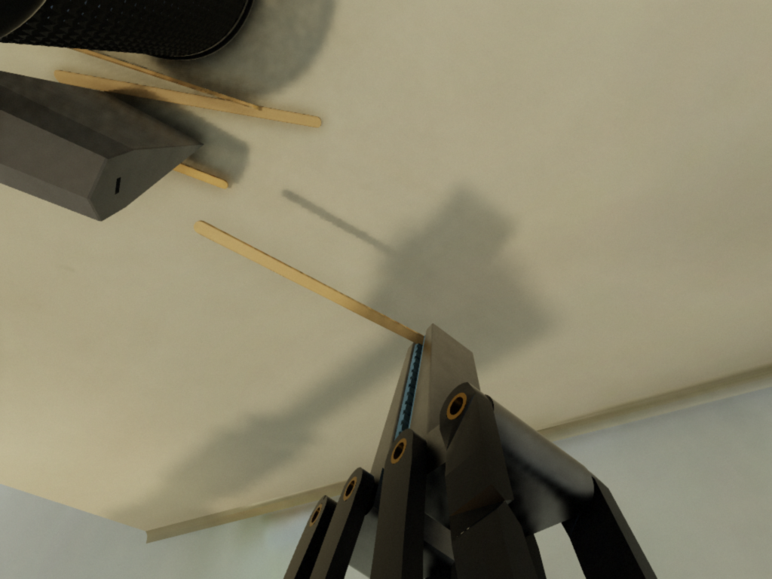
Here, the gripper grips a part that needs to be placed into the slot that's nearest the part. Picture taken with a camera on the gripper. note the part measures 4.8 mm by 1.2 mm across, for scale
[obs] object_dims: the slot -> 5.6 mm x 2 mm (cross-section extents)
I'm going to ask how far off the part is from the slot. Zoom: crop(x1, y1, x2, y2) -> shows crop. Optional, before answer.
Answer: crop(80, 160, 320, 400)
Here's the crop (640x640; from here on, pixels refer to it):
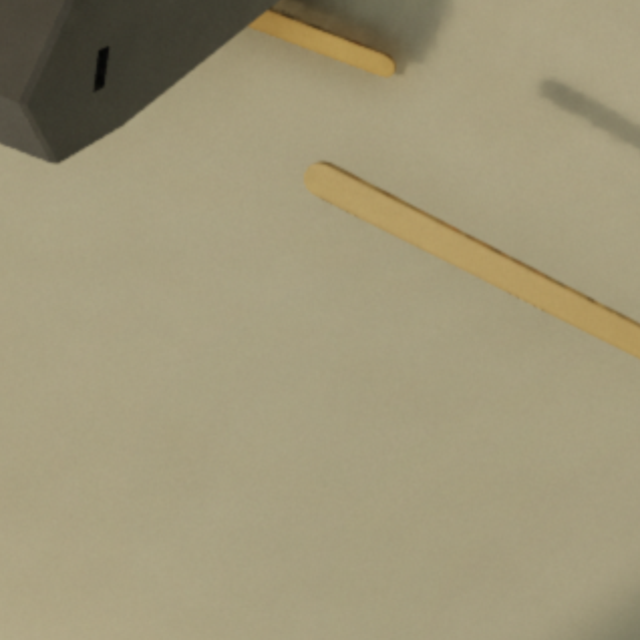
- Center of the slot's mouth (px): (101, 69)
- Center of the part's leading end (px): (306, 171)
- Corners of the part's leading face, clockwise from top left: (310, 157), (315, 155), (303, 184), (298, 186)
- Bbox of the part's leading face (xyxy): [298, 155, 315, 186]
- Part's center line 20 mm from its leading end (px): (457, 247)
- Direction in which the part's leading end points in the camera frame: [-0.83, -0.46, -0.32]
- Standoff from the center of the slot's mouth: 22.1 mm
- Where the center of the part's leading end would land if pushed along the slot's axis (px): (104, 84)

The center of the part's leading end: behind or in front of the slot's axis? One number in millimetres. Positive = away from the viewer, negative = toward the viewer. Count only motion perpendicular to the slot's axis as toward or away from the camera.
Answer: 2.1

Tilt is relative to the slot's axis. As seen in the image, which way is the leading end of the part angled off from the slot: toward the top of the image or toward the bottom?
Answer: top

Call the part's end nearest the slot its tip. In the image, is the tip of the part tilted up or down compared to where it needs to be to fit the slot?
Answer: up

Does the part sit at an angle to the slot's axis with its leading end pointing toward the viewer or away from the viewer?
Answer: Away

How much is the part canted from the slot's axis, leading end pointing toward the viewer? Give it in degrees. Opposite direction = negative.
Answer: -4

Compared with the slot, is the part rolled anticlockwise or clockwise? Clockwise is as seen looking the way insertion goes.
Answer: Clockwise
